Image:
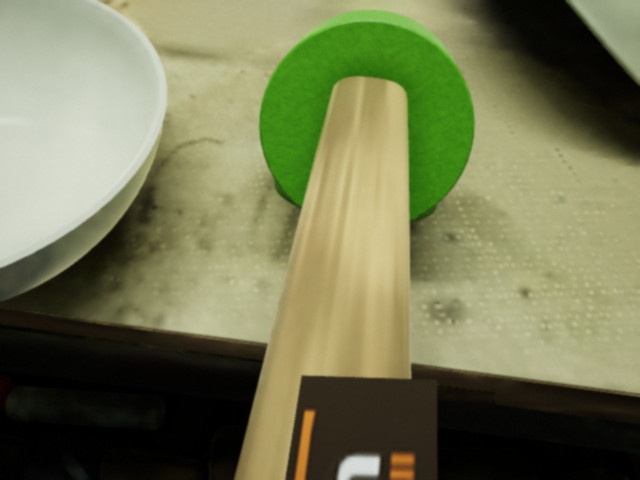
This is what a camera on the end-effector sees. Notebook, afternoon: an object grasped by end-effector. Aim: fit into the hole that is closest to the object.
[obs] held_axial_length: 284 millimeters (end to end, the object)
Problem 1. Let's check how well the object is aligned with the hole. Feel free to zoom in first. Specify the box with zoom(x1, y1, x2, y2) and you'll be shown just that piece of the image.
zoom(200, 0, 450, 250)
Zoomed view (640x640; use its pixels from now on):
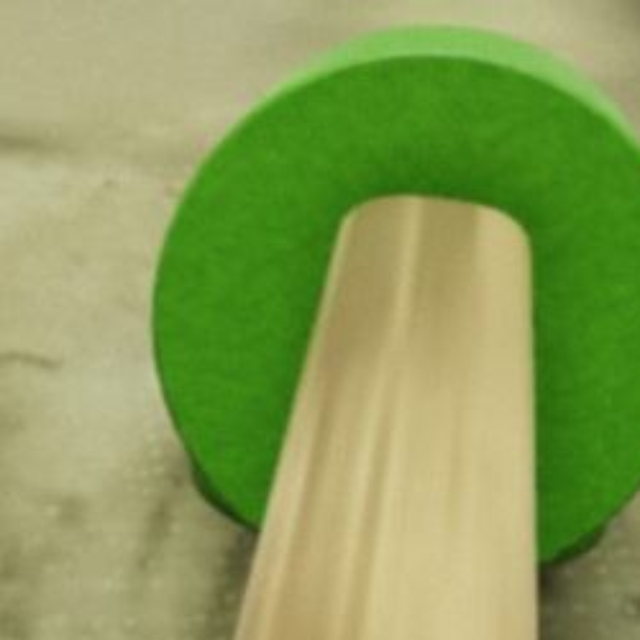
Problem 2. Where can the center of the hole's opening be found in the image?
(422, 338)
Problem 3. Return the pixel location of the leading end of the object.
(431, 265)
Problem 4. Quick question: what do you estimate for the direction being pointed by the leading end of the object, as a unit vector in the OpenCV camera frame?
[0.11, -0.54, 0.83]
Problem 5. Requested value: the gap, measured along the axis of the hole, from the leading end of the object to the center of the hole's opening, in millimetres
4.5 mm
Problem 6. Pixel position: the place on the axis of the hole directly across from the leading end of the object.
(421, 348)
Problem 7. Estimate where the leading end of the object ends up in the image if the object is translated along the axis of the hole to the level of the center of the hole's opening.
(432, 256)
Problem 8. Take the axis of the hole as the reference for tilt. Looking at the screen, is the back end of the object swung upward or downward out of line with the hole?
downward
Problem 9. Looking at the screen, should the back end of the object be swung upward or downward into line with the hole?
upward
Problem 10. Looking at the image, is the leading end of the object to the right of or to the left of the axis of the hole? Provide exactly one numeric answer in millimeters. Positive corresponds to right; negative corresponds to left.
0.8
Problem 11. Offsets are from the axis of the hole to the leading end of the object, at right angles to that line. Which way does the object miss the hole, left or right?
right
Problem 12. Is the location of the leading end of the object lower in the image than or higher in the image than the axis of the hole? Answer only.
Higher
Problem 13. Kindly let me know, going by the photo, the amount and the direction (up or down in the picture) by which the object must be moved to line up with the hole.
Down, 9.6 mm
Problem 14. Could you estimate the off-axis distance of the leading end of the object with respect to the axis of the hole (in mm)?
9.6 mm
